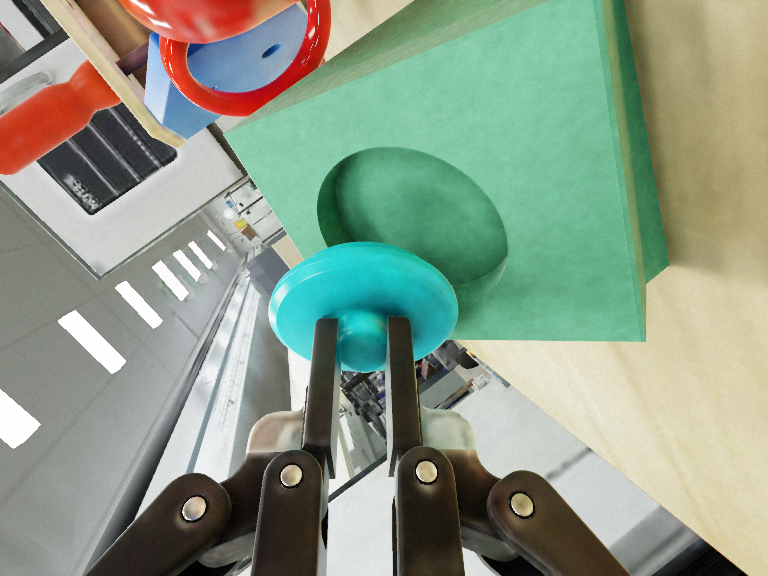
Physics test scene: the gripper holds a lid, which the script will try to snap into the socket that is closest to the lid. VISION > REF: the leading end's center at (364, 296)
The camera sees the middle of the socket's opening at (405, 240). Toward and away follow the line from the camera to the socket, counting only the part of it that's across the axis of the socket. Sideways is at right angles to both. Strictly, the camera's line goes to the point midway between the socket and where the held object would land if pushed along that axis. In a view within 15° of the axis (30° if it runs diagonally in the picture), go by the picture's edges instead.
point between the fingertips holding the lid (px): (363, 337)
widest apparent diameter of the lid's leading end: 151 px
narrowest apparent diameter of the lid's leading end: 100 px
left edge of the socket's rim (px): (319, 187)
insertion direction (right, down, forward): [0.39, -0.66, 0.64]
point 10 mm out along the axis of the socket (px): (393, 261)
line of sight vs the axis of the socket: 43°
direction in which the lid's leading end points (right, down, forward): [-0.01, -0.74, 0.68]
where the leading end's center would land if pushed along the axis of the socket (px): (377, 275)
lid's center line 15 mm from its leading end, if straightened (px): (343, 330)

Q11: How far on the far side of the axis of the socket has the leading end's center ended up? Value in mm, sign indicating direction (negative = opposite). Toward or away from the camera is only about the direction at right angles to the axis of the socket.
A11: +21

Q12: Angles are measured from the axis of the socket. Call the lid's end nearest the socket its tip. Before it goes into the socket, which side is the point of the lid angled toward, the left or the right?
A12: It's angled toward the left.

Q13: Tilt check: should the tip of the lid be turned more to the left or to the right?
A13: right
